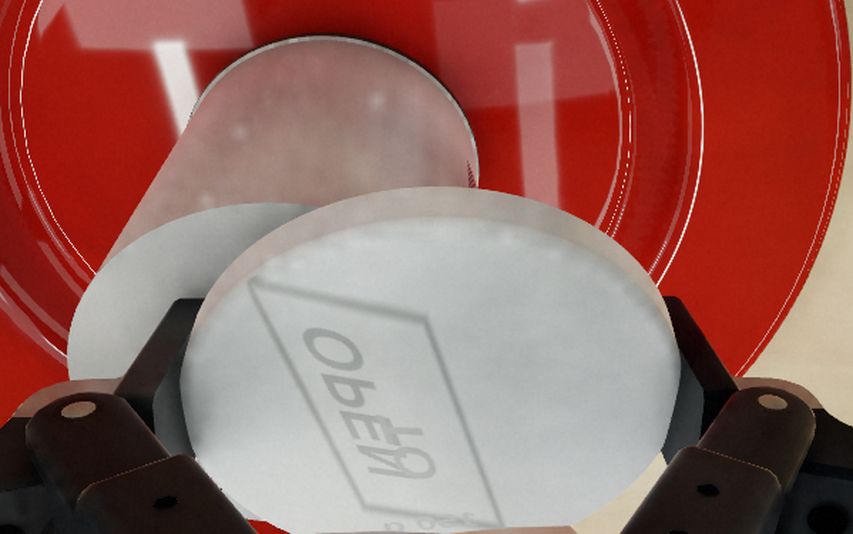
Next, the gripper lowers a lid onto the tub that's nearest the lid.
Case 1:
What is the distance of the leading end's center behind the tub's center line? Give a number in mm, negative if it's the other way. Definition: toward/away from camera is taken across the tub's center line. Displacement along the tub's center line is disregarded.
-12.2
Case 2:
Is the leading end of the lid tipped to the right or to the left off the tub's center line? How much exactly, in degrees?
Left, 1 deg
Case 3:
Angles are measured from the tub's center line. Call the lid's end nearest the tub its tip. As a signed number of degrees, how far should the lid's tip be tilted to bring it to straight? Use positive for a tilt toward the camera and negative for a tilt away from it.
-7°
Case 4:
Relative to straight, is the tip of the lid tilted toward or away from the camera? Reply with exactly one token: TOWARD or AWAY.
TOWARD
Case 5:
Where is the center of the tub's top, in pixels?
(287, 380)
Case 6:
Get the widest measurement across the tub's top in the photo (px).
427 px
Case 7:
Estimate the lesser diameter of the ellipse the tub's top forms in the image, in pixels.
320 px
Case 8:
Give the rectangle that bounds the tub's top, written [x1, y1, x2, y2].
[65, 202, 492, 522]
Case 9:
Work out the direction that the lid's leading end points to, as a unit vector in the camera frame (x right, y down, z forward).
[-0.10, -0.58, 0.81]
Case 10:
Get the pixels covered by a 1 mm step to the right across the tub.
5.7
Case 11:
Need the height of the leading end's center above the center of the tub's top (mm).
11.2 mm
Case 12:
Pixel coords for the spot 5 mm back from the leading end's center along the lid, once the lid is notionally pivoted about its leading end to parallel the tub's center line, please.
(439, 398)
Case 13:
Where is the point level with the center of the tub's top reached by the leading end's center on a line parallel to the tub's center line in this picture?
(438, 336)
